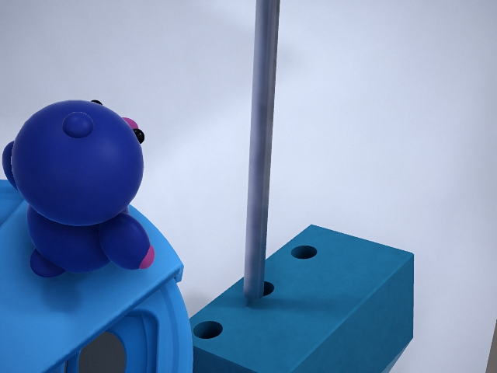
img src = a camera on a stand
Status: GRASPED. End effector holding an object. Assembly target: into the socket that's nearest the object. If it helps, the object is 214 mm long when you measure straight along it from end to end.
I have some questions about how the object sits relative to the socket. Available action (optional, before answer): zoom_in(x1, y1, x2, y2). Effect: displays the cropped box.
zoom_in(200, 220, 320, 340)
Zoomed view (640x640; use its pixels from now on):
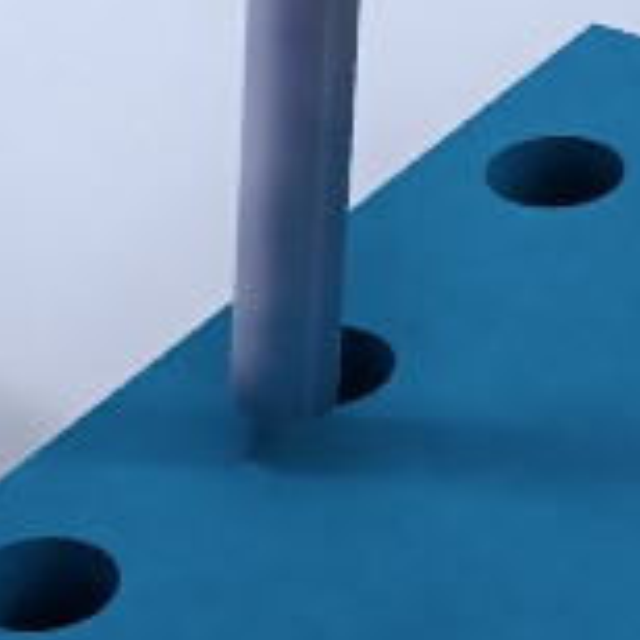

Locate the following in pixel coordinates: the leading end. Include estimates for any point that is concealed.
(282, 394)

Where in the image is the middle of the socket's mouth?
(314, 364)

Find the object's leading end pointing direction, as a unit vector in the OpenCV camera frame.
[-0.07, 0.87, 0.48]

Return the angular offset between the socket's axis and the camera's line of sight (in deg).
57°

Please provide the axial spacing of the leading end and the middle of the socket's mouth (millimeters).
3.1 mm

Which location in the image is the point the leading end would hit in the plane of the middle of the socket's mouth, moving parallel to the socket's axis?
(287, 441)

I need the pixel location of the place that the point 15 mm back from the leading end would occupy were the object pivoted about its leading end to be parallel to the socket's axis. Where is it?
(261, 160)

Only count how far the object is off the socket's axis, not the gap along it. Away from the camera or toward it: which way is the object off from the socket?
toward

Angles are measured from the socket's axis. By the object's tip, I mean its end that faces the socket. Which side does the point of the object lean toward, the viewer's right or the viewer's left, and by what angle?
The viewer's left, 9°

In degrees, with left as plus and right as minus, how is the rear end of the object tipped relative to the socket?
-9°

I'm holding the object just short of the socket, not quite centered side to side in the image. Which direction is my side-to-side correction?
Rightward.

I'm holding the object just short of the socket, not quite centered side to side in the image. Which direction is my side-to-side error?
Leftward.

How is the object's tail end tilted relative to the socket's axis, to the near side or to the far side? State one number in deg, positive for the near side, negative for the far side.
3

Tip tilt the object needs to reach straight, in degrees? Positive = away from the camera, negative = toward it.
-3°
